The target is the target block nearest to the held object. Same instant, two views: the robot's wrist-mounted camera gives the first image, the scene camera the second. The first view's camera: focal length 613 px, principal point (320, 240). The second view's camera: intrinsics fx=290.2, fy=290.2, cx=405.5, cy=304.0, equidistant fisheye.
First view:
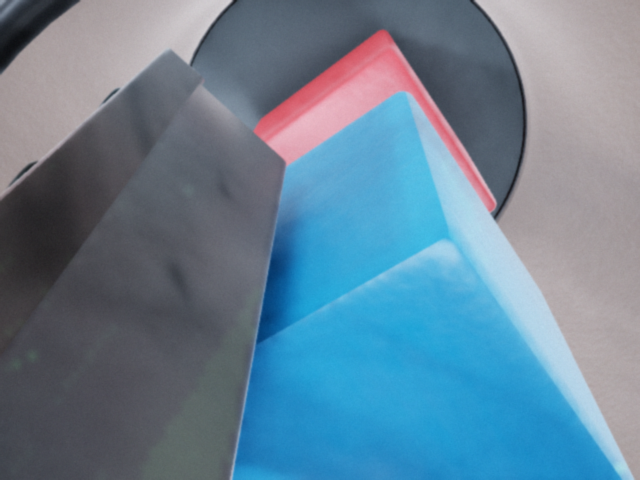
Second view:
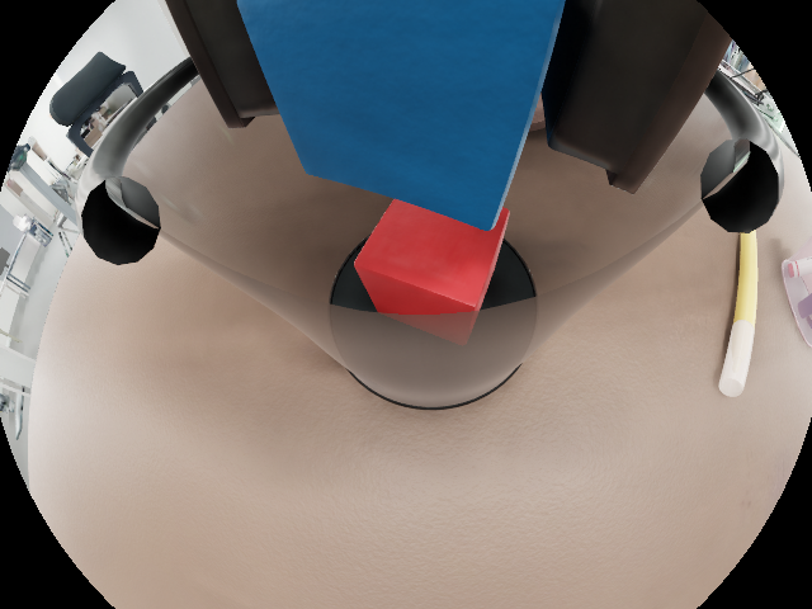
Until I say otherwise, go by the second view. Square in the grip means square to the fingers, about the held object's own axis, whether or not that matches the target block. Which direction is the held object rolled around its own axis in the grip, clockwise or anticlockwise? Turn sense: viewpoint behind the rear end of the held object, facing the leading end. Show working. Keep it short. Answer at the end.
Across its leading end, its midline runs from (352, 123) to (516, 168)
Square in the fingers, that would run from (345, 131) to (518, 158)
So it's rolled about 10° clockwise
So: clockwise
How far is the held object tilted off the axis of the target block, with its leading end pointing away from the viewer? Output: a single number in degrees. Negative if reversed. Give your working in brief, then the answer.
If it were straight, the held object would be seen about 57° from end-on
It's seen about 52° from end-on
Its rear end leans 57 - 52 = 5° toward the viewer, so its leading end points away from the viewer
So: 5
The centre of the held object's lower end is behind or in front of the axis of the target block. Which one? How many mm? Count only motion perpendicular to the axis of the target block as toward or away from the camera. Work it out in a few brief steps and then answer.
The second view: leading end at (428, 139), target block at (435, 232)
The first view: leading end at (363, 264), target block at (365, 187)
Let g be the gap along the axis, d the offset away from the second view's camera, and s the offset to the right in the second view
s ≈ -0.4 mm
In the second view it looks 18.5 mm out along the axis: 0.62 g + 0.78 d = 18.5
In the first view it looks 10.2 mm out along the axis: 0.32 g - 0.79 d + 0.52 s = 10.2
Solving: g = 30.7 mm, d = -0.7 mm
So: 0.7 mm in front
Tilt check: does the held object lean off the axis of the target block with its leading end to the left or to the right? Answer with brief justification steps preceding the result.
Leading end at (428, 139)
20 mm back along its center line: (429, 44)
If it were straight, that would be at (419, 42)
The difference has a component of 9.2 px to the right
At about 6.65 px/mm, that's 9.2 / 6.65 = 1.4 mm
Its rear end leans asin(1.4 / 20) = 4° that way, so its leading end points to the left
So: left
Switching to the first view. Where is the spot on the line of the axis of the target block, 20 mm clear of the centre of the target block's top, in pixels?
(367, 230)
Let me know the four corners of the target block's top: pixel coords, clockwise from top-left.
(228, 165), (392, 44), (501, 208), (342, 305)
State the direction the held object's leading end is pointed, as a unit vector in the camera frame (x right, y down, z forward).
[0.03, -0.49, 0.87]
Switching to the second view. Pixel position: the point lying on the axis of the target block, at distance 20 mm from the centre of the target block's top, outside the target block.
(432, 177)
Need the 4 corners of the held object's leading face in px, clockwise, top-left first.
(389, 88), (530, 124), (490, 237), (303, 176)
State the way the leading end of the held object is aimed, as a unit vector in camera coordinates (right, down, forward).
[0.04, 0.34, 0.94]
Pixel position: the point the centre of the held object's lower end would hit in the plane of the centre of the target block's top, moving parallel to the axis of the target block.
(434, 234)
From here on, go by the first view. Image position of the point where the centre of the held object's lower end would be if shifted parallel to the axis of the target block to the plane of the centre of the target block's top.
(361, 188)
